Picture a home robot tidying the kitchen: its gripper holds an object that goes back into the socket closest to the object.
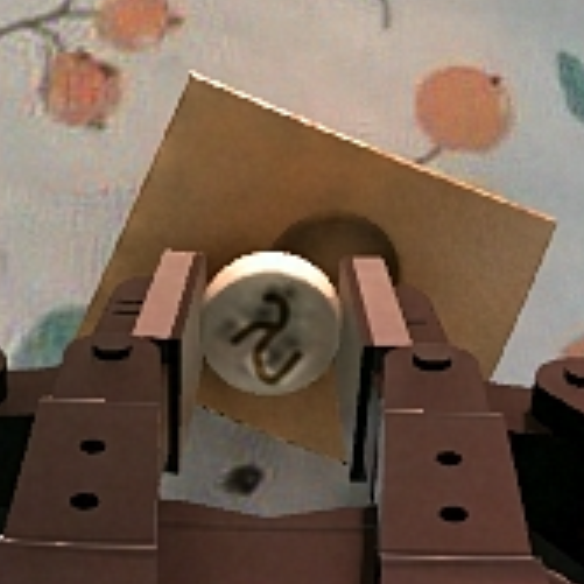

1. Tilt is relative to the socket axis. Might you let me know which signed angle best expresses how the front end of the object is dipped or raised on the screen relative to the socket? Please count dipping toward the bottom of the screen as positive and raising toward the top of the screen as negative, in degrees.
-12°
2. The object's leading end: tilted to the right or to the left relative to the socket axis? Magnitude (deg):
0°
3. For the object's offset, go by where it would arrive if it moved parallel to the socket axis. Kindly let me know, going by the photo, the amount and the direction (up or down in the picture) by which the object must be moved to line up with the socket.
Up, 3.5 mm
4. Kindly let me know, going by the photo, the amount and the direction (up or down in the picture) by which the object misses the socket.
Down, 3.5 mm
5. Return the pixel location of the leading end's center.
(270, 312)
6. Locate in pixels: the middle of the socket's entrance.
(332, 281)
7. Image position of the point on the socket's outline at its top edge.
(332, 211)
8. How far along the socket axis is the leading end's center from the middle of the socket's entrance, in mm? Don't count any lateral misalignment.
Hard to tell from nearly end-on: probably 4 to 22 mm. A side view would settle it.
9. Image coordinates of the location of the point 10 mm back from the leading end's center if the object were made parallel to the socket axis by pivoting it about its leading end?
(269, 322)
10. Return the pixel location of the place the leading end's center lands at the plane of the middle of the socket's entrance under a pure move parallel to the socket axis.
(272, 299)
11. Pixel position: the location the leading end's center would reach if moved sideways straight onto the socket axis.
(337, 292)
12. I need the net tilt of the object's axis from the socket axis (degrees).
12
